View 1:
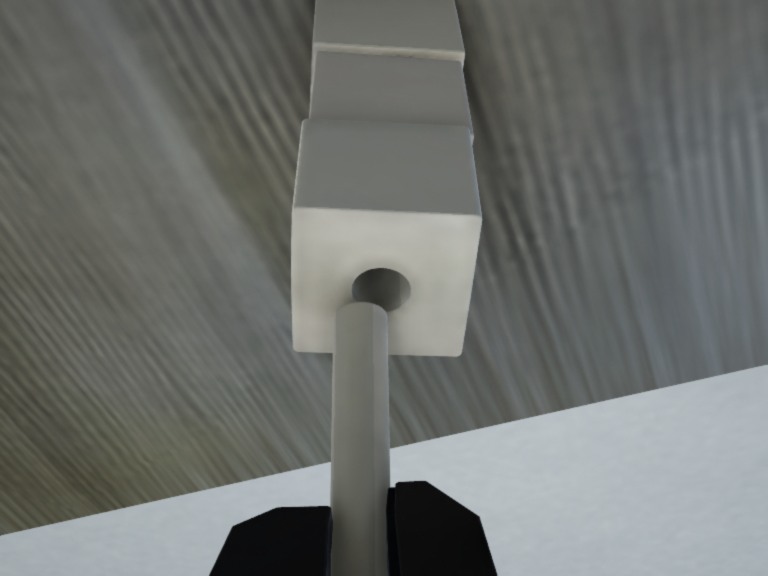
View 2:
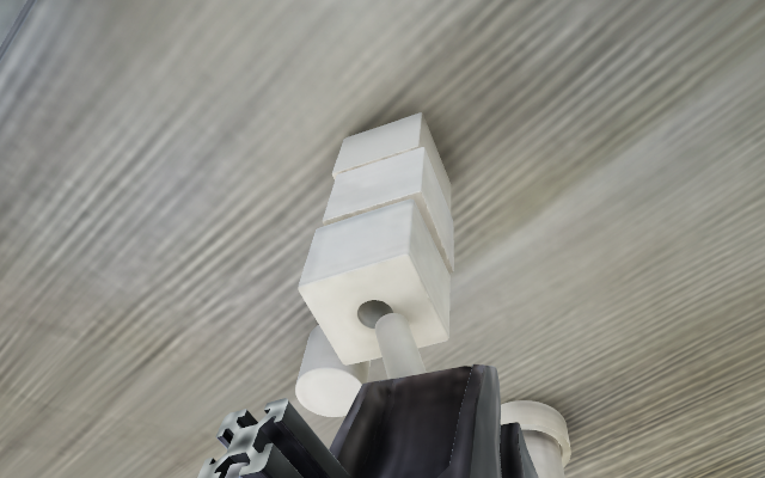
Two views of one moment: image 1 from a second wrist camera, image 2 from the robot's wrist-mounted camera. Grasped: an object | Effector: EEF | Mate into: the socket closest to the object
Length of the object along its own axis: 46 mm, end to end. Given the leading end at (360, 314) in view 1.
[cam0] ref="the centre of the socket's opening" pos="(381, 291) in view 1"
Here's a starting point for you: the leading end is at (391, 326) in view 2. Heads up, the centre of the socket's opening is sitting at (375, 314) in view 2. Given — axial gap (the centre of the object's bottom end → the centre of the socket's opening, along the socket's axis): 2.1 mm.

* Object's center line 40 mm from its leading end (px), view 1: (360, 565)
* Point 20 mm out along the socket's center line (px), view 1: (383, 383)
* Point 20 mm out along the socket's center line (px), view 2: (366, 372)
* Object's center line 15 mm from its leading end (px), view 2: (403, 363)
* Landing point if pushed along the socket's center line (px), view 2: (392, 321)
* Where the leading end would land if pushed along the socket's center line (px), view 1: (360, 305)

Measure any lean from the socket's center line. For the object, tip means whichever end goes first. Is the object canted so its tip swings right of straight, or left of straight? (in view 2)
Left

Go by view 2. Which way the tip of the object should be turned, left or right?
It should be turned to the right.

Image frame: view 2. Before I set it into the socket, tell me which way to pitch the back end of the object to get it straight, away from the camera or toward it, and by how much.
Away from the camera by 9°

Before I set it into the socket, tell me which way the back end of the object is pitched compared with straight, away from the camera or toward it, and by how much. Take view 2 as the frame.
Toward the camera by 9°

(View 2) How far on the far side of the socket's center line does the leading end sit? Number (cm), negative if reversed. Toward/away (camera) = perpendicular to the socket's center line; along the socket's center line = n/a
0.13

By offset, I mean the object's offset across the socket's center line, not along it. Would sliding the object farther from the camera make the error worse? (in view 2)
Yes

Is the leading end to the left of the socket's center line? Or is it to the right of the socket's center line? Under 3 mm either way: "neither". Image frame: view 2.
Right

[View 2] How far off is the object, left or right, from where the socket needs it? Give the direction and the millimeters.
4.4 mm right
